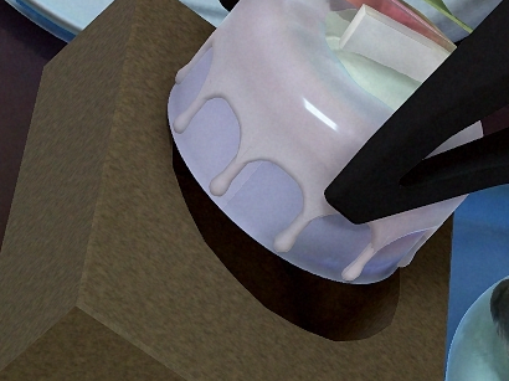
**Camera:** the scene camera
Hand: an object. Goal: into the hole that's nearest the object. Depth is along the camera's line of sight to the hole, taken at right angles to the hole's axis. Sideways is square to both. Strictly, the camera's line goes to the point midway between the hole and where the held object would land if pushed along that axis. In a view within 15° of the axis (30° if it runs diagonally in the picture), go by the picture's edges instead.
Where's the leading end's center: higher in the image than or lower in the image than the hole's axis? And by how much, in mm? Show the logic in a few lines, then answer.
Leading end at [287, 175], hole at [288, 214]
Gap along the axis ≈ 4.9 mm
Pushed straight in, it lands at [273, 186]
Its miss has a component of 30.6 px up in the image
Scale that way ≈ 4.35 px/mm
Offset = 30.6 / 4.35 = 7.0 mm
=> higher, 7.0 mm

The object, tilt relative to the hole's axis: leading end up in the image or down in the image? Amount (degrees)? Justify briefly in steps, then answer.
Leading end at [287, 175]
50 mm back along its center line: [416, 25]
If it were straight, that would be at [433, 49]
The difference has a component of 29.6 px up in the image
At about 4.51 px/mm, that's 29.6 / 4.51 = 6.6 mm
Its rear end leans asin(6.6 / 50) = 8° that way, so its leading end points down in the image
=> down, 8°
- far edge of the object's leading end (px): [339, 132]
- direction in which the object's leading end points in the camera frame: [-0.58, 0.68, 0.46]
